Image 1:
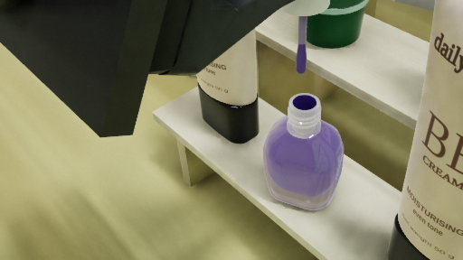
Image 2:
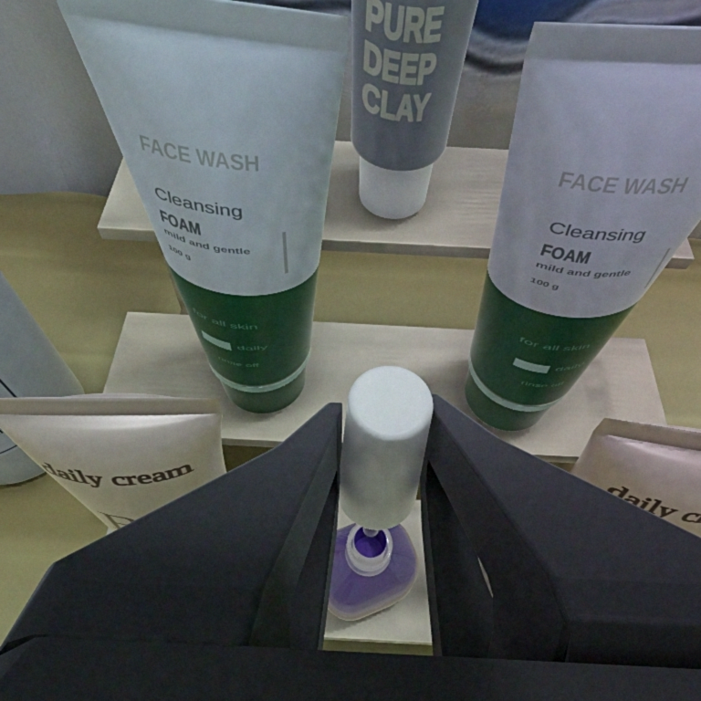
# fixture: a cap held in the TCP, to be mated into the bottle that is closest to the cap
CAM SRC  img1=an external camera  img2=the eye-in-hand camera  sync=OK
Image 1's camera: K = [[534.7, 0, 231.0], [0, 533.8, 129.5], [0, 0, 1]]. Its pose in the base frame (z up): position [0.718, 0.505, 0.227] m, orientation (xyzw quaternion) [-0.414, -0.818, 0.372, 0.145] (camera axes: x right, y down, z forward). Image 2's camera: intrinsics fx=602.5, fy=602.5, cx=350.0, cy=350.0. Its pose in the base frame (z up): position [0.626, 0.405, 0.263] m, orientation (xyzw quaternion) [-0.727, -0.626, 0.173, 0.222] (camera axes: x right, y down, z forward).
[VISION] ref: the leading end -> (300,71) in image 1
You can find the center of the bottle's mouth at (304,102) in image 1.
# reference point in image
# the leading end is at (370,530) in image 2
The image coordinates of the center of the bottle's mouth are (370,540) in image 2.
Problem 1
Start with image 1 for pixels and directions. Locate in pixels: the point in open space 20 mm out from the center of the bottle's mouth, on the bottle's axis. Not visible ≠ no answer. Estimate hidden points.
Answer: (305,59)
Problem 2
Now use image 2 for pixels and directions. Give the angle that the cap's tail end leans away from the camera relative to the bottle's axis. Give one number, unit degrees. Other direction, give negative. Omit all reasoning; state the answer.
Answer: 1
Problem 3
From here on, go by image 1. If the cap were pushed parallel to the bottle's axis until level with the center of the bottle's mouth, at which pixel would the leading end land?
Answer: (300,103)
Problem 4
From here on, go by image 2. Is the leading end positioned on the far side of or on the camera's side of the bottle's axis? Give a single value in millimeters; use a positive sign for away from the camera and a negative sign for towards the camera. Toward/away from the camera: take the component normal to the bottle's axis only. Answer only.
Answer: -1.7
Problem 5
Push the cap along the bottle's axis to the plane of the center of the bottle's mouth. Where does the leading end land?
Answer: (367,546)
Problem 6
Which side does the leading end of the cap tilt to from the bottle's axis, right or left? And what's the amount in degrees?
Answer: Right, 1 degree
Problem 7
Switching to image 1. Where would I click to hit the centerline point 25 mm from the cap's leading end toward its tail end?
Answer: (303,10)
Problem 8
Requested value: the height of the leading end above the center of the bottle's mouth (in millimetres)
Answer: 15.2 mm
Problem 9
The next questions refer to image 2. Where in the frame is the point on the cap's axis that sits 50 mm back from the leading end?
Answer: (383,448)
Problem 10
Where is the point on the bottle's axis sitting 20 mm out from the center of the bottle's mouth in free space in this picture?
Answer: (374,518)
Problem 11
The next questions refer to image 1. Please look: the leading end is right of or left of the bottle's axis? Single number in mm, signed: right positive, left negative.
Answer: -1.7
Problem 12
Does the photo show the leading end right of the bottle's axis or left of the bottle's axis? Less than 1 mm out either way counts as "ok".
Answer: Left
